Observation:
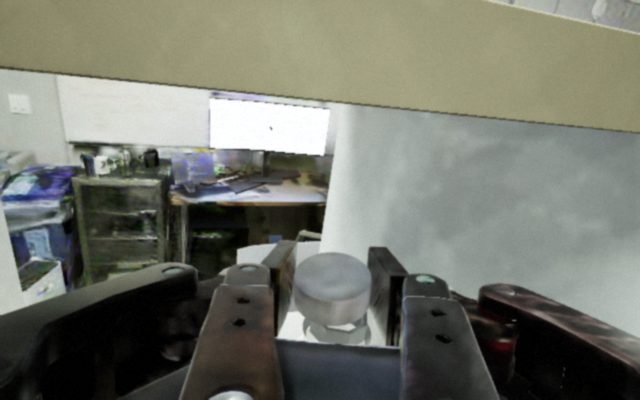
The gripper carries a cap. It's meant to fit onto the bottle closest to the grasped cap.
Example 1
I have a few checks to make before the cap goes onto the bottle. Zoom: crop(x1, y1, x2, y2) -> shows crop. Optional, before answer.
crop(240, 220, 390, 370)
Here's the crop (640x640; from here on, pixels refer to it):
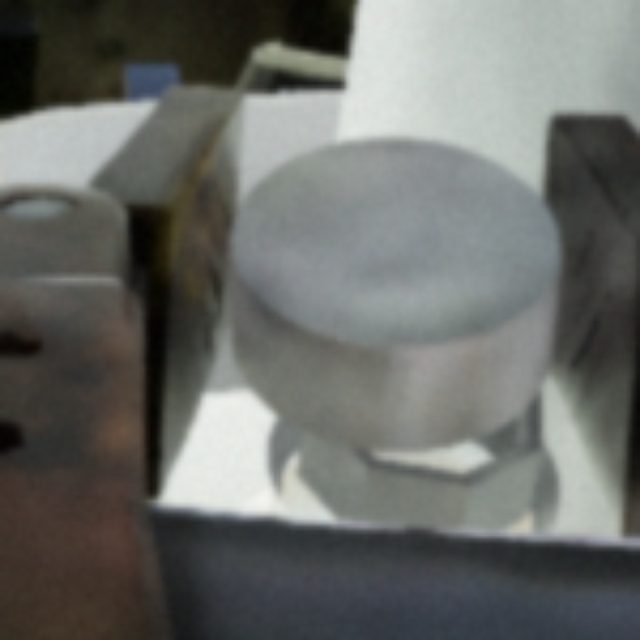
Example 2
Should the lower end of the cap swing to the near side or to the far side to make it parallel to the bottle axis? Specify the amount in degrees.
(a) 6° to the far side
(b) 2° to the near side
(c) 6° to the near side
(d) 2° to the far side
c
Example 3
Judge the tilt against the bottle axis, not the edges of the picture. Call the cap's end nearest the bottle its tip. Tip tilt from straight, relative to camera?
6° away from the camera.
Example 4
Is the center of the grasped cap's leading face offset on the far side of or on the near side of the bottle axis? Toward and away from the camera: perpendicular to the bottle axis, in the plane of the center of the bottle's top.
Near side
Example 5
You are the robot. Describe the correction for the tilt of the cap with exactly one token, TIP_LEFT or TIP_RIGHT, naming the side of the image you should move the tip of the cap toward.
TIP_LEFT
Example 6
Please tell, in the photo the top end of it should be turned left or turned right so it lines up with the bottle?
right
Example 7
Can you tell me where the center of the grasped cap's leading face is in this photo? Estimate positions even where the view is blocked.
(392, 333)
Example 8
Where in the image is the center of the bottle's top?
(426, 395)
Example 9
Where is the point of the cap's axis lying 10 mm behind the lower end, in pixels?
(395, 240)
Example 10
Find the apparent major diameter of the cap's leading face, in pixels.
322 px
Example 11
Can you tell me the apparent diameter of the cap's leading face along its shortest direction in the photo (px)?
222 px
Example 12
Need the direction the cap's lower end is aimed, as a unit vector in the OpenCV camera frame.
[-0.01, 0.90, 0.44]
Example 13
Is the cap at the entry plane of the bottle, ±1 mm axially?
No
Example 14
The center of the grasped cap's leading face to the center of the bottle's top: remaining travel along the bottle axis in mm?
7.9 mm
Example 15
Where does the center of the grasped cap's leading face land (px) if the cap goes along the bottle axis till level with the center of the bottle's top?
(379, 406)
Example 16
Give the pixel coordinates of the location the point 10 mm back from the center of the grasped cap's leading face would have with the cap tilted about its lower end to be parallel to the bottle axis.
(409, 235)
